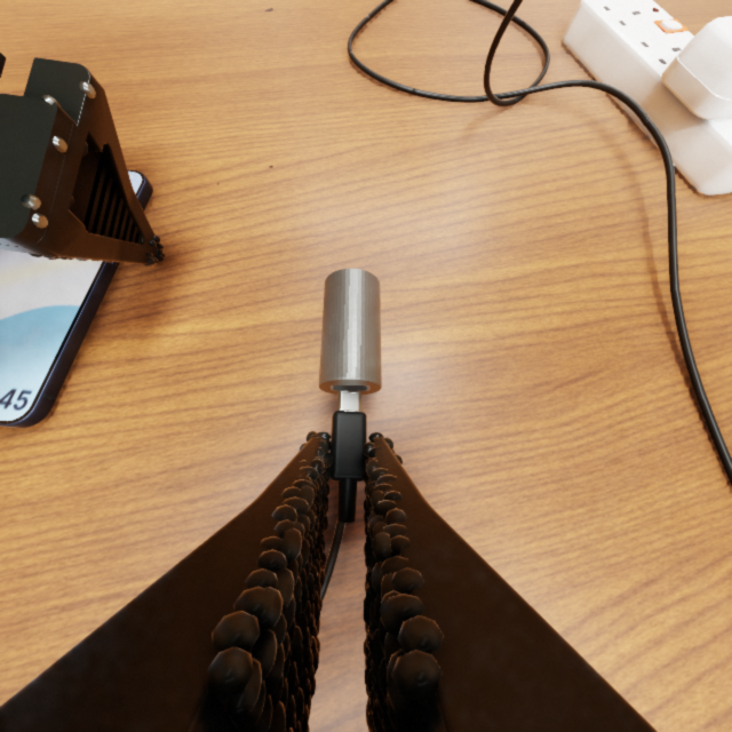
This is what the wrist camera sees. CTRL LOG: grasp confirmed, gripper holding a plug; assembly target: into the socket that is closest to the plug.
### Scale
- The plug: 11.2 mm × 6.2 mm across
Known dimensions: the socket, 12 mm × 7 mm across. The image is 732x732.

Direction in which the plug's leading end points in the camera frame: [0.00, -0.91, 0.41]
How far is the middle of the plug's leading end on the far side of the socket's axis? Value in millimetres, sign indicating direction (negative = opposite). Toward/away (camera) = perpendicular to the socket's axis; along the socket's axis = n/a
2
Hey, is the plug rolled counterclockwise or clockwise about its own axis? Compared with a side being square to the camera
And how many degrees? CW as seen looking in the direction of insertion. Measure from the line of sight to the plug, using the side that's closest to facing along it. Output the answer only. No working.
Clockwise, 9.8°
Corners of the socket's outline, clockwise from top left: (331, 385), (368, 385), (367, 390), (333, 390)
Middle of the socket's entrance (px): (350, 388)
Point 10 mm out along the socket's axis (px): (349, 417)
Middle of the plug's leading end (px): (349, 391)
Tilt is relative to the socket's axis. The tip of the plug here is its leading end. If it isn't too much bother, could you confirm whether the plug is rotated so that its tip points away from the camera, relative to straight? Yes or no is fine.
Yes
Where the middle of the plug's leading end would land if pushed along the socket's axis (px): (349, 389)
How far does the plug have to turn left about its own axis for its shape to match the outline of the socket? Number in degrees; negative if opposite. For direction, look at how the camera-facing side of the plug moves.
12.0
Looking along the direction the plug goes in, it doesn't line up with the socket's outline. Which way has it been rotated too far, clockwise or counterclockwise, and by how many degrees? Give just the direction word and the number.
clockwise 12.0
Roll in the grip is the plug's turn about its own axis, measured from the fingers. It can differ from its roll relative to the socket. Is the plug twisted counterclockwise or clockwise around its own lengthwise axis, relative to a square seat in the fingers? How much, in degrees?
Clockwise, 11.5°
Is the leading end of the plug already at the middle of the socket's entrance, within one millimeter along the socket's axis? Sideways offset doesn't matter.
Yes
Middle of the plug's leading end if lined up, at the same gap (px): (350, 389)
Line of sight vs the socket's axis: 74.9°
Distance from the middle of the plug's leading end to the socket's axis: 2 mm
